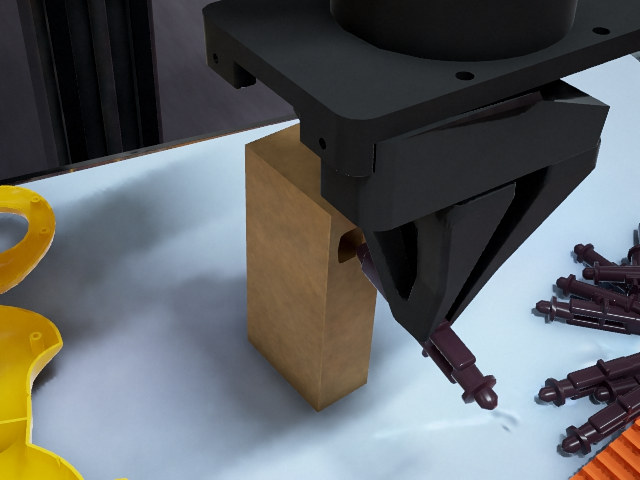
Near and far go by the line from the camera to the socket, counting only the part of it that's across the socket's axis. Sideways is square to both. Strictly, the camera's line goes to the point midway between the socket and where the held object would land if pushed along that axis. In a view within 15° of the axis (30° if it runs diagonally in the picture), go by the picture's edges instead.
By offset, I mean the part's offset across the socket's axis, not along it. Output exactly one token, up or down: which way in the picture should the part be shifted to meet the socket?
down

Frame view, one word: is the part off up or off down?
up

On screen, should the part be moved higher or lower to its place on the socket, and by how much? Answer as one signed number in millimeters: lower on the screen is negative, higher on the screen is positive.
-2 mm

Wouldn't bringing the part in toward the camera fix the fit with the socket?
No

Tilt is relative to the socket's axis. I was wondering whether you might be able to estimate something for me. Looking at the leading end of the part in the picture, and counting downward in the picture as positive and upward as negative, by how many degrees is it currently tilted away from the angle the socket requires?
-9°

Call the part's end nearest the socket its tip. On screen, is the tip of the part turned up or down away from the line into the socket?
up
